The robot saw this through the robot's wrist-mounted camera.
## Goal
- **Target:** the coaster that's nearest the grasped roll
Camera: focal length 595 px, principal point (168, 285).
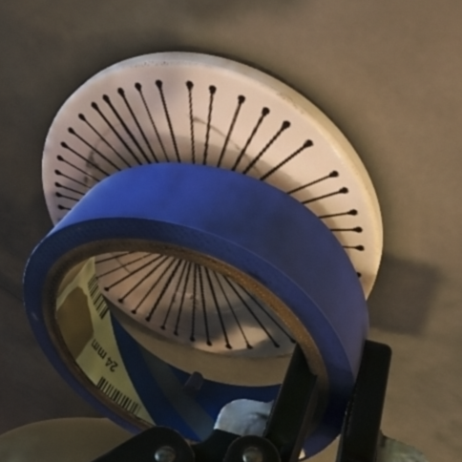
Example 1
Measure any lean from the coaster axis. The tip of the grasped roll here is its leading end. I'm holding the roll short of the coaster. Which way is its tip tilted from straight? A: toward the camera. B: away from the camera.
B

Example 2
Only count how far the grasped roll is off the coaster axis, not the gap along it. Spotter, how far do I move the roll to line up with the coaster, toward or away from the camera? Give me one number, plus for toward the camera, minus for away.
+11.6 mm

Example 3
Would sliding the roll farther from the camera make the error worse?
Yes

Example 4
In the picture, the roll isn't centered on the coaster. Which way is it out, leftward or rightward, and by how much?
Rightward, 12.7 mm
